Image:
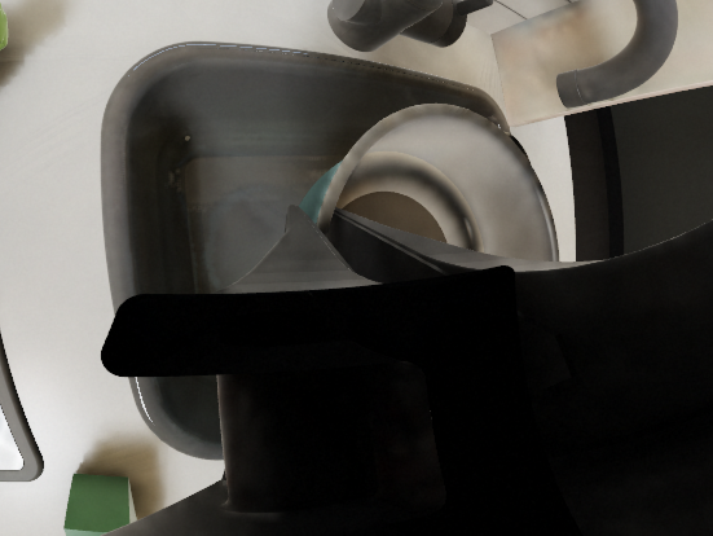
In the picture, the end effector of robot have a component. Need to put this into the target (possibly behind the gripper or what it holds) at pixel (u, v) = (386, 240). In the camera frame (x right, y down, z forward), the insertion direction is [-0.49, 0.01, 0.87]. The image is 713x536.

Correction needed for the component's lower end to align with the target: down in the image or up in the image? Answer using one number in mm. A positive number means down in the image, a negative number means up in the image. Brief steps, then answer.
Leading end at (391, 274), target at (386, 240)
Gap along the axis ≈ 4.6 mm
Pushed straight in, it lands at (385, 273)
Its miss has a component of 32.7 px down in the image
Scale that way ≈ 2.13 px/mm
Offset = 32.7 / 2.13 = 15.4 mm
Answer: -15.4
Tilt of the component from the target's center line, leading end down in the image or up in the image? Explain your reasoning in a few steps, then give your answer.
Leading end at (391, 274)
10 mm back along its center line: (404, 274)
If it were straight, that would be at (405, 276)
The difference has a component of 1.8 px up in the image
At about 2.28 px/mm, that's 1.8 / 2.28 = 0.8 mm
Its rear end leans asin(0.8 / 10) = 5° that way, so its leading end points down in the image
Answer: down
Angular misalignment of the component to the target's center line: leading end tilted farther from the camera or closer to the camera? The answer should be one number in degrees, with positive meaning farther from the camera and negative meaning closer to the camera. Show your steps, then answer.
If it were straight, the component would be seen about 38° from end-on
It's seen about 35° from end-on
Its rear end leans 38 - 35 = 3° closer to the camera, so its leading end points farther from the camera
Answer: 3
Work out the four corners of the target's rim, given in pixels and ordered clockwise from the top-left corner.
(123, 52), (501, 101), (516, 337), (173, 465)
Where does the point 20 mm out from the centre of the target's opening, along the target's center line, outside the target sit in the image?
(414, 241)
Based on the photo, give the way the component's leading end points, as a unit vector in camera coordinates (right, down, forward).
[-0.44, 0.10, 0.89]
